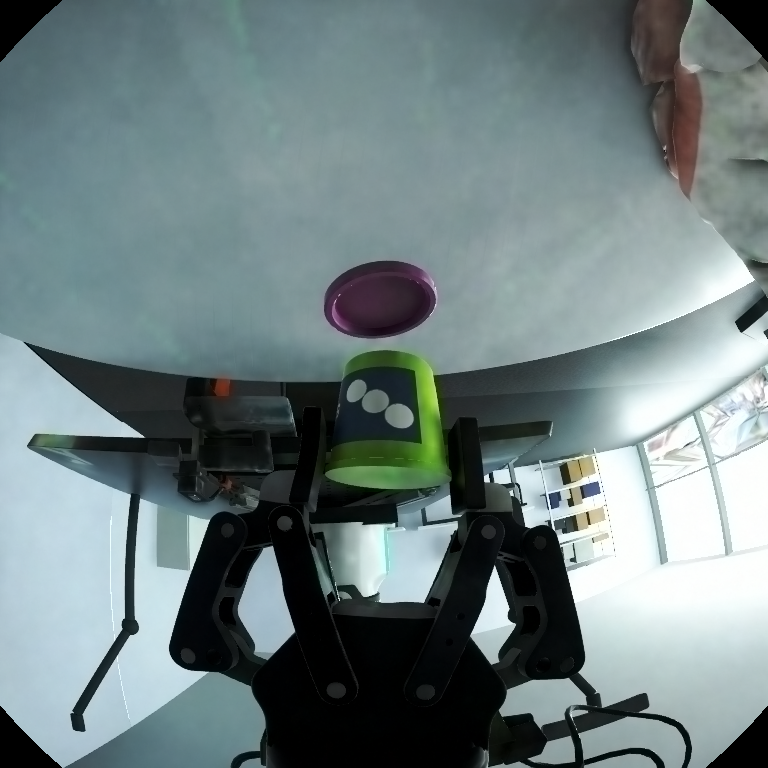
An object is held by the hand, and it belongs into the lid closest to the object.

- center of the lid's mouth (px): (381, 309)
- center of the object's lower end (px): (388, 371)
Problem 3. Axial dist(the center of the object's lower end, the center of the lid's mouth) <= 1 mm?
no
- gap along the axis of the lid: 26 mm
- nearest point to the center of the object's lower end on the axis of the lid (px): (388, 360)
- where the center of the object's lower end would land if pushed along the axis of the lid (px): (382, 322)
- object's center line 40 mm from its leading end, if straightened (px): (399, 463)
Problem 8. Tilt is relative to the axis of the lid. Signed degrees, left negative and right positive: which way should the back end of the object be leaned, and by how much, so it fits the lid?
+8.3°
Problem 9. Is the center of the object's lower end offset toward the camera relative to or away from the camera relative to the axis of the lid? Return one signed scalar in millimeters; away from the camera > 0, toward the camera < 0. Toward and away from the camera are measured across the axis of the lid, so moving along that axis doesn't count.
10
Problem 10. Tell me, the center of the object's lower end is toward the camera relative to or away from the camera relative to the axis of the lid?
away
